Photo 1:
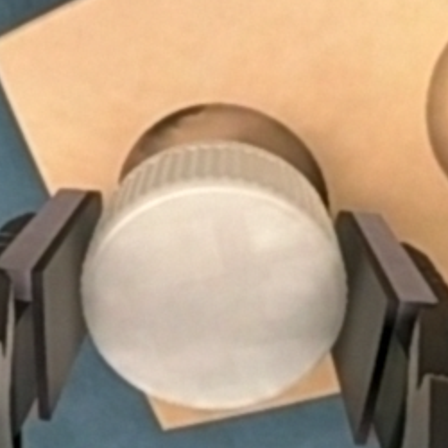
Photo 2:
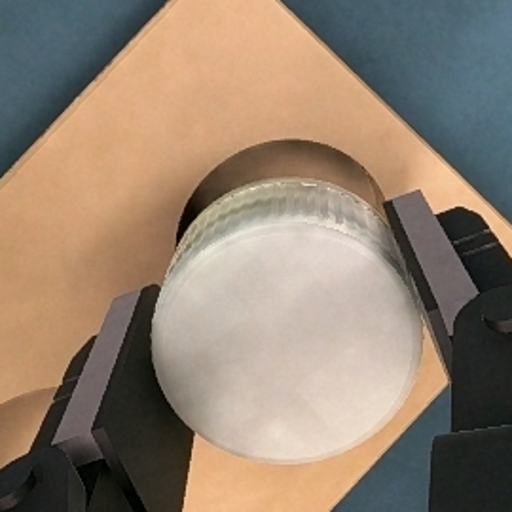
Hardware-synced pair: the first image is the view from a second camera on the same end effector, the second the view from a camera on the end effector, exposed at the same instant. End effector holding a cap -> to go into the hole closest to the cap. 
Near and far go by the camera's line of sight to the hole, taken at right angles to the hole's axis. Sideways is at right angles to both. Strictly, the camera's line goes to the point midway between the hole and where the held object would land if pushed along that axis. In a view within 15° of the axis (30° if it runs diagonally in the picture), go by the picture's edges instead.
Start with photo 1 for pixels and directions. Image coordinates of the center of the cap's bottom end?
(215, 254)

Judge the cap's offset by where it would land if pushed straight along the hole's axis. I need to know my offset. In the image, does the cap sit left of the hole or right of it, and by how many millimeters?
Right of it, 2.6 mm

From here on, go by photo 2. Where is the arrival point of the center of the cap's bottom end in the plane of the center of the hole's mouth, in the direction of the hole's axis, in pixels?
(274, 247)

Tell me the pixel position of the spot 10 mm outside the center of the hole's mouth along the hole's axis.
(295, 266)

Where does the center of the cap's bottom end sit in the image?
(289, 290)

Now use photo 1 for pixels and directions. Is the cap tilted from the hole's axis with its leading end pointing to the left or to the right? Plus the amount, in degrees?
left, 9°

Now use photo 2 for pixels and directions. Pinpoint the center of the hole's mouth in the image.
(287, 245)

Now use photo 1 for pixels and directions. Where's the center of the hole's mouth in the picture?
(220, 210)

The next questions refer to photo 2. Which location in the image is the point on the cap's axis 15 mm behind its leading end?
(288, 336)

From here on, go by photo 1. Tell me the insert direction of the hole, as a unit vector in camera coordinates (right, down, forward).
[0.19, -0.36, 0.91]

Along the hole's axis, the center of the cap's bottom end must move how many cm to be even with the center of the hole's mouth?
1.99 cm

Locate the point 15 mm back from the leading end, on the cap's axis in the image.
(213, 297)

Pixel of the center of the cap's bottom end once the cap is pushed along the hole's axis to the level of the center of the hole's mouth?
(232, 215)

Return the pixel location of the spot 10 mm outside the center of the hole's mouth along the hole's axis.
(211, 227)
